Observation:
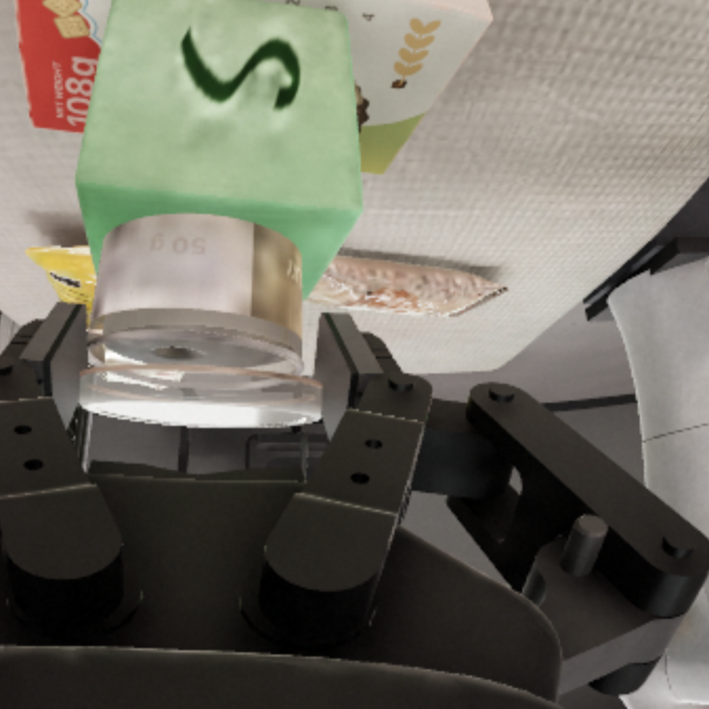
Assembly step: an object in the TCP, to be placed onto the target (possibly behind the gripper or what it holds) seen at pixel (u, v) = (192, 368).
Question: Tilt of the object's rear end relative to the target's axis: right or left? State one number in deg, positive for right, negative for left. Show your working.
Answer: Leading end at (202, 386)
10 mm back along its center line: (199, 425)
If it were straight, that would be at (199, 425)
The difference has a component of 0.5 px right
At about 4.0 px/mm, that's 0.5 / 4.0 = 0.1 mm
Its rear end leans asin(0.1 / 10) = 1° that way, so its leading end points left
Final answer: +1

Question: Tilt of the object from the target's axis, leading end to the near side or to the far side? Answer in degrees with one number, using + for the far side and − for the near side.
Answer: -3

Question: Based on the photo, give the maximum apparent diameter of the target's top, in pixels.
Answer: 224

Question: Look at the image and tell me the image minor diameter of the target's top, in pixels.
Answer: 50

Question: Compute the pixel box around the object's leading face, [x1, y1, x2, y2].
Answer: [77, 363, 326, 402]

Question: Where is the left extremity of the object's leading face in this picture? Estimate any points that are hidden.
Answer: (78, 377)

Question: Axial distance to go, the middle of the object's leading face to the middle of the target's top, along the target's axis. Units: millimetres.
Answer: 6.0 mm
